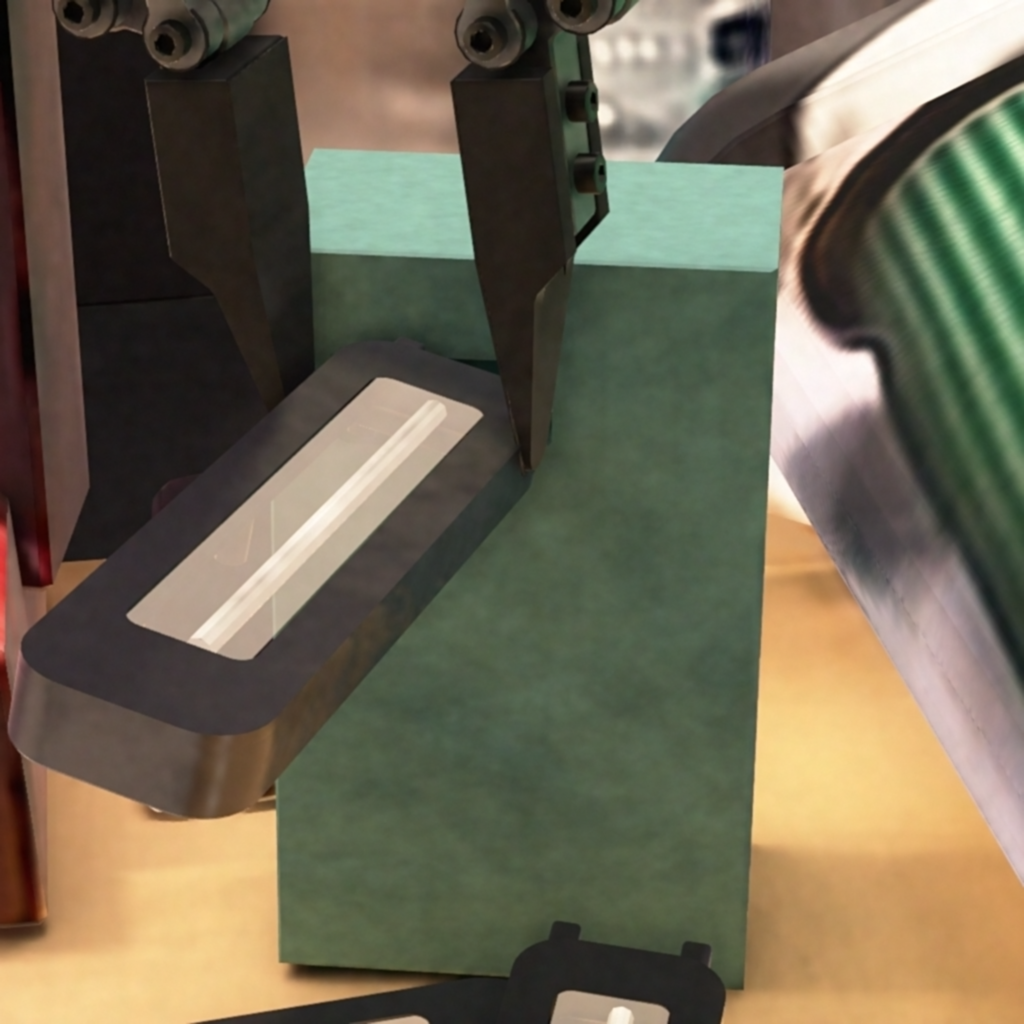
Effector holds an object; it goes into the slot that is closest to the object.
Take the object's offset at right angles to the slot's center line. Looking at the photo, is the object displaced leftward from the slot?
No
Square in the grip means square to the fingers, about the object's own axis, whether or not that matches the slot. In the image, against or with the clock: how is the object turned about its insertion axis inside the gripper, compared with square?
with the clock
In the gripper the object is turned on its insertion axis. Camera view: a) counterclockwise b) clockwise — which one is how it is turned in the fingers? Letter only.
b
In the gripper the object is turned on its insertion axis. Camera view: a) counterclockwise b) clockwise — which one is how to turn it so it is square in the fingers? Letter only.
a
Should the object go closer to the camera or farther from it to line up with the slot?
Farther
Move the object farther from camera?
Yes
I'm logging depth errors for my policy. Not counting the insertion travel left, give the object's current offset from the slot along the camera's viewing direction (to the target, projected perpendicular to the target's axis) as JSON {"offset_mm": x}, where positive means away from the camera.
{"offset_mm": -5.6}
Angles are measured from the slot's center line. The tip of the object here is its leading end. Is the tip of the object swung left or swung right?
It's swung right.
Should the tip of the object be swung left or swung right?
It should be swung left.
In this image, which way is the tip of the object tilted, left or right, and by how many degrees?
Right, 13 degrees
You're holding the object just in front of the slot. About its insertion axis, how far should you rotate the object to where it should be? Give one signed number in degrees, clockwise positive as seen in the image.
-11°
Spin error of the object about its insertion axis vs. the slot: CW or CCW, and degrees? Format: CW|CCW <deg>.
CW 11
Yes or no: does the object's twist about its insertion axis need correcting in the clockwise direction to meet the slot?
No
